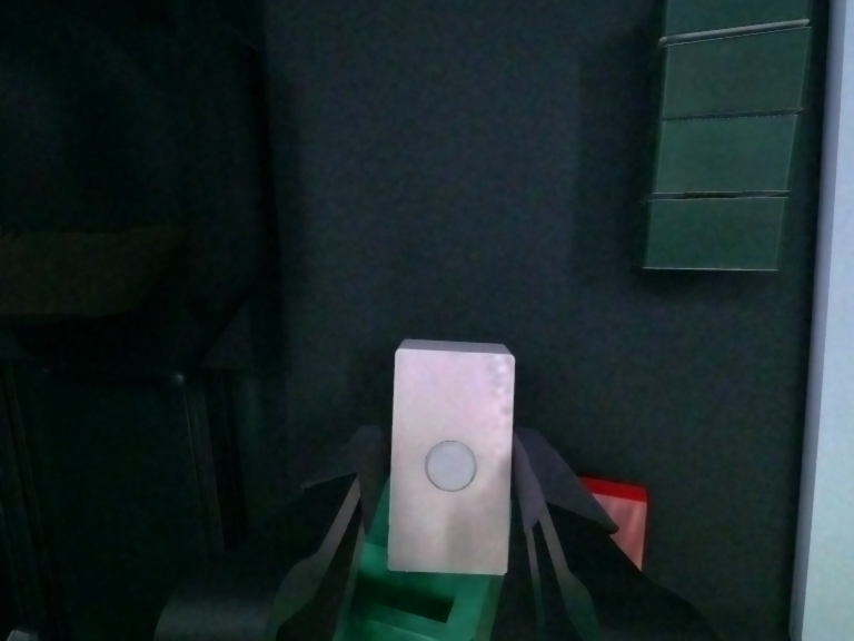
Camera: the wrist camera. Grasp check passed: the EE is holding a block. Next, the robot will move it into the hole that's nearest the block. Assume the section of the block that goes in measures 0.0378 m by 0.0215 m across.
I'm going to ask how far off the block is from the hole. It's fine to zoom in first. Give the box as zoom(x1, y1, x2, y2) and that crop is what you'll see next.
zoom(190, 201, 630, 641)
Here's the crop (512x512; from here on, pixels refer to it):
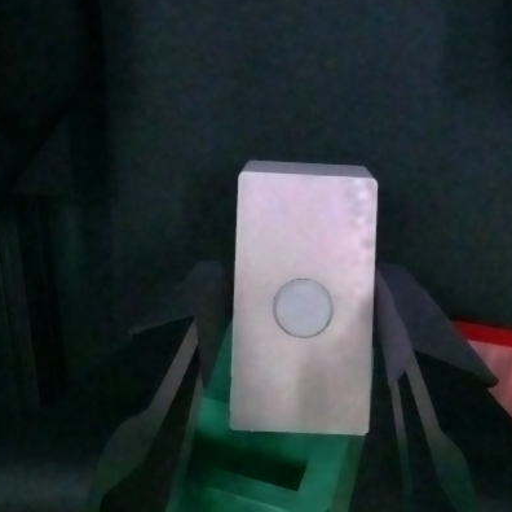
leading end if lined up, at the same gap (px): (241, 403)
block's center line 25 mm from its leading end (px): (301, 328)

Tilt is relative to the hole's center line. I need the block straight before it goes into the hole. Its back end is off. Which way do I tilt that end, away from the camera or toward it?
Toward the camera.

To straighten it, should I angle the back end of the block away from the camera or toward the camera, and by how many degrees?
Toward the camera, 4 degrees

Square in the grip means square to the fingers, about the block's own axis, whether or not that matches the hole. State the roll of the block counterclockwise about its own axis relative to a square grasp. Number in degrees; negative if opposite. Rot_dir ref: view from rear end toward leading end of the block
2
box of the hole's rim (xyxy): [155, 395, 321, 491]
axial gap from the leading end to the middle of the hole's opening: 11 mm

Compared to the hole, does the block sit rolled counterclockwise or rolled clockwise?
counterclockwise

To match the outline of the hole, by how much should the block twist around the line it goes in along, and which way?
Clockwise, 16°.
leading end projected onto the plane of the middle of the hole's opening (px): (295, 446)
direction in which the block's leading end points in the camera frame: [-0.05, 0.99, 0.10]

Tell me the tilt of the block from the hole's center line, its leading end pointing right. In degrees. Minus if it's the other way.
-1

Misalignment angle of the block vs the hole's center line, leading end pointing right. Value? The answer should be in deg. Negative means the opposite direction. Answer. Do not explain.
-1
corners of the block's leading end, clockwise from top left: (237, 386), (357, 394), (365, 440), (228, 430)
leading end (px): (296, 411)

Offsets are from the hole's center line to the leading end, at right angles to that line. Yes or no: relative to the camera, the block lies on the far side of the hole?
No

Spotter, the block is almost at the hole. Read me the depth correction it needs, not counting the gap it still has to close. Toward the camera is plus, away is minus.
-3 mm
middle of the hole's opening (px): (241, 438)
